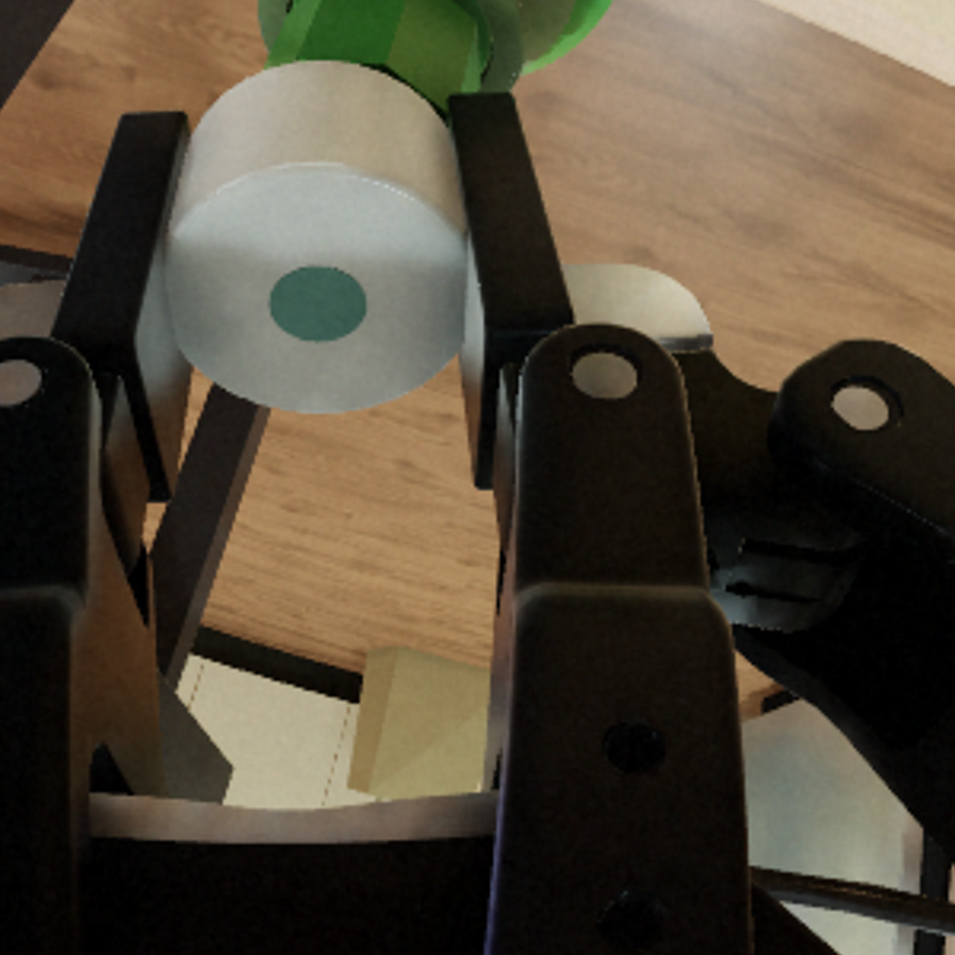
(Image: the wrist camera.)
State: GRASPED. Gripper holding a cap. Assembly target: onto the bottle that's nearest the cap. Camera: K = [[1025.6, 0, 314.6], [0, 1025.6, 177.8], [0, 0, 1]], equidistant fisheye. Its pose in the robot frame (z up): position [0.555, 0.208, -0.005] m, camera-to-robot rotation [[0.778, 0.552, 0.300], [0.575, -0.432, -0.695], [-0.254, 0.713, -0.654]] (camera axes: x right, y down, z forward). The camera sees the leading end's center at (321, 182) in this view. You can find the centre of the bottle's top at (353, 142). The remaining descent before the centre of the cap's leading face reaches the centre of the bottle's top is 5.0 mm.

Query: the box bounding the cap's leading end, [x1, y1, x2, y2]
[184, 58, 460, 289]
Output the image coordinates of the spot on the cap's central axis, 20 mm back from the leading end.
(318, 300)
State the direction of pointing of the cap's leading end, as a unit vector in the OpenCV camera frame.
[0.02, -0.54, 0.84]
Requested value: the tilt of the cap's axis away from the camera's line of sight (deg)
33°
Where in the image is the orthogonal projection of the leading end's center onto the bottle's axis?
(342, 175)
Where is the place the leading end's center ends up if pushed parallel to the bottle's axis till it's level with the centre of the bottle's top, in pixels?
(333, 149)
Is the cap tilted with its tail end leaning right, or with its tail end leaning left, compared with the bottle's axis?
right
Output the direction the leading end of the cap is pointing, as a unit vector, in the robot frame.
[-0.03, -0.34, -0.94]
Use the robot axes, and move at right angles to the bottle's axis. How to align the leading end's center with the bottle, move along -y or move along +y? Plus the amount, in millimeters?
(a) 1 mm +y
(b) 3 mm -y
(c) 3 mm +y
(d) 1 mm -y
c
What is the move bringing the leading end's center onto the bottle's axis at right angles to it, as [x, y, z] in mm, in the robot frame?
[0.8, 2.7, 0.0]
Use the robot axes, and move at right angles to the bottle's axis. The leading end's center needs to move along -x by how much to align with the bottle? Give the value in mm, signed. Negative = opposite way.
-1
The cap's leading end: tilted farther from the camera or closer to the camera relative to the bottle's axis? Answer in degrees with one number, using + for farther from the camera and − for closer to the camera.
+17
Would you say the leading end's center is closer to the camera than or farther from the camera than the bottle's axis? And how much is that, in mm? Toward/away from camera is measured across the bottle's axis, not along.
farther, 2 mm
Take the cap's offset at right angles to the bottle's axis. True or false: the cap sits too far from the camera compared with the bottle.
True
